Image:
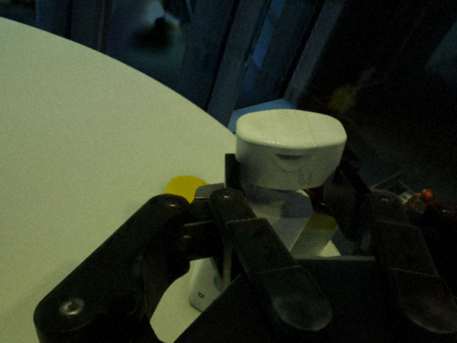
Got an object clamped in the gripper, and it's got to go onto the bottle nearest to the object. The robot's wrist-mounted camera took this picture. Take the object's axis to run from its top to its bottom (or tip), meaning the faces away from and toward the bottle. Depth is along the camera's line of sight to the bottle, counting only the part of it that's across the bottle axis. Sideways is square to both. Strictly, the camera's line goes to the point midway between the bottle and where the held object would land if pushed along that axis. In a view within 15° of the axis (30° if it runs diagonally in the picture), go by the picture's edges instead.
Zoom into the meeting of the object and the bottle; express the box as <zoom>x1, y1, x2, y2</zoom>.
<zoom>210, 60, 380, 230</zoom>
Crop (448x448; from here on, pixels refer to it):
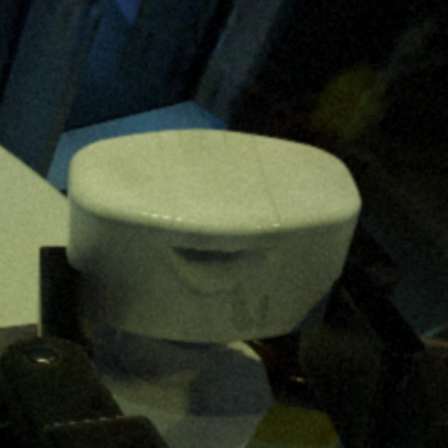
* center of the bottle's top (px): (178, 314)
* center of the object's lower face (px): (195, 285)
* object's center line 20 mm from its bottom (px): (211, 190)
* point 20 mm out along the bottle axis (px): (220, 228)
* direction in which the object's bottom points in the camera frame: [-0.03, 0.77, 0.64]
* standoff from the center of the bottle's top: 9.3 mm
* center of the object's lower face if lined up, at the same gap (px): (197, 276)
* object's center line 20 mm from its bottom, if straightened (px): (240, 192)
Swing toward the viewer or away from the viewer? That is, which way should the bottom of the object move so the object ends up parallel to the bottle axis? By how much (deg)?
toward, 7.3°
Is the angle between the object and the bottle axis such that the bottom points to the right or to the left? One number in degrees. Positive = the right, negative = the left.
12.9
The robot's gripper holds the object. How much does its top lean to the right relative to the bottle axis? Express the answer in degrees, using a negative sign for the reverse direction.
-12.9
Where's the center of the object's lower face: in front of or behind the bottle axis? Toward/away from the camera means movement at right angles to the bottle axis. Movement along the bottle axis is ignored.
in front
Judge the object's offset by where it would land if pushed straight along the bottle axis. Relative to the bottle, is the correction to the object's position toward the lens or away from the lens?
Away from the lens
